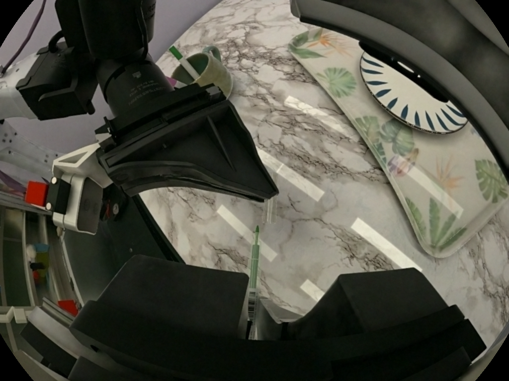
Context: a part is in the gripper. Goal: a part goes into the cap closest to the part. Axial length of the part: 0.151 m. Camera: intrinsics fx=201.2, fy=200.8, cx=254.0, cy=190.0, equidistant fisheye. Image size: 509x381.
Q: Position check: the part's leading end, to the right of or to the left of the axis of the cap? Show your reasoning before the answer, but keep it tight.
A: Leading end at (257, 225), cap at (269, 222)
Gap along the axis ≈ 2.5 mm
Pushed straight in, it lands at (258, 222)
Its miss has a component of 11.1 px to the left
Scale that way ≈ 1.29 px/mm
Offset = 11.1 / 1.29 = 8.6 mm
=> left

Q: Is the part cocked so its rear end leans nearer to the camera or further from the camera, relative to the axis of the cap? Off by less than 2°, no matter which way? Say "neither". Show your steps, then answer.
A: If it were straight, the part would be seen about 82° from end-on
It's seen about 72° from end-on
Its rear end leans 82 - 72 = 10° nearer to the camera, so its leading end points further from the camera
=> nearer

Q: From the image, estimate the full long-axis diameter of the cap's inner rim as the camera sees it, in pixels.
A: 11 px

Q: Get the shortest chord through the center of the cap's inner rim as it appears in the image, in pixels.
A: 2 px

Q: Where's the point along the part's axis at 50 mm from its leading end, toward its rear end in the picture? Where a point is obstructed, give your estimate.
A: (252, 290)

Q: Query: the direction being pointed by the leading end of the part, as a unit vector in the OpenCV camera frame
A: [0.08, -0.88, 0.46]

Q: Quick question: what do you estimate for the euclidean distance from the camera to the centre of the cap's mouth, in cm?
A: 15.6 cm

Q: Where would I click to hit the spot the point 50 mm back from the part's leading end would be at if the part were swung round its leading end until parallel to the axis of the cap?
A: (251, 289)

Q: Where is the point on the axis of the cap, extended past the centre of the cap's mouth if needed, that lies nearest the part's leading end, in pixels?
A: (268, 226)
